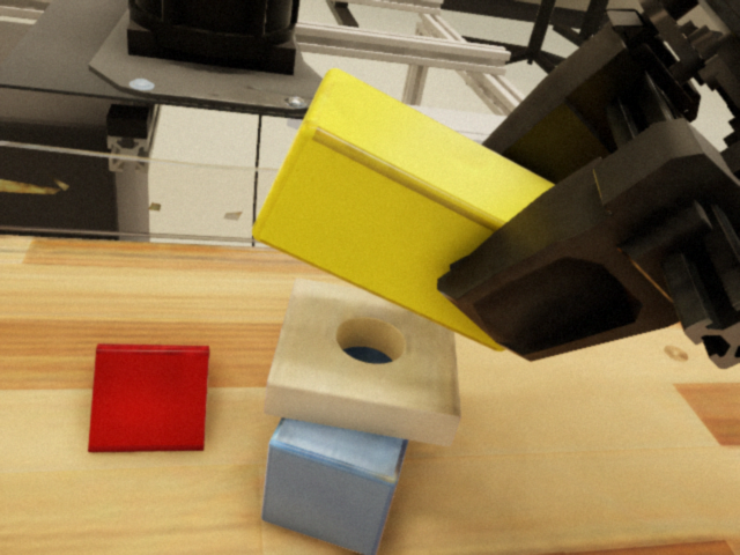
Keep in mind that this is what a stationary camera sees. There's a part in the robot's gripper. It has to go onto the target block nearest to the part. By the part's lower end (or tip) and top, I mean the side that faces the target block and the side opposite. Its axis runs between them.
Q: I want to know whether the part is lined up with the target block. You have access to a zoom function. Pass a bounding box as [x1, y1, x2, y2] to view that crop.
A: [130, 70, 570, 510]
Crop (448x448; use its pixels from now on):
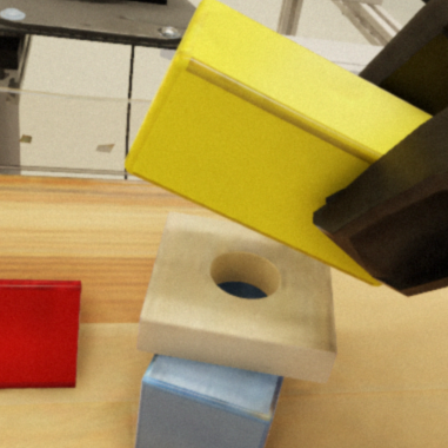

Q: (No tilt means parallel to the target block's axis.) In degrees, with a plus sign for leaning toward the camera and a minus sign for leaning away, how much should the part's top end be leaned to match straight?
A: -6°

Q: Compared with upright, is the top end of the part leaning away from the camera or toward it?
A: toward

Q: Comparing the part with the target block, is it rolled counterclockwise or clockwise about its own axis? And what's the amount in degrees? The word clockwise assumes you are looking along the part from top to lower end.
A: Clockwise, 1 degree

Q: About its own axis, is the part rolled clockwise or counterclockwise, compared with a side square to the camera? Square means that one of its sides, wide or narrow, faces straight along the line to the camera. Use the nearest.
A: Counterclockwise

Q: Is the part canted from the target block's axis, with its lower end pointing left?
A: Yes

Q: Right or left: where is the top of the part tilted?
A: right
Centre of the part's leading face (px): (262, 193)
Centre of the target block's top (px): (244, 273)
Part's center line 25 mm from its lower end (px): (320, 109)
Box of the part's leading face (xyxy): [119, 99, 378, 293]
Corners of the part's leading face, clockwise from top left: (153, 99), (375, 208), (378, 293), (119, 173)
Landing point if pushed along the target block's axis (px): (244, 274)
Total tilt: 19 degrees
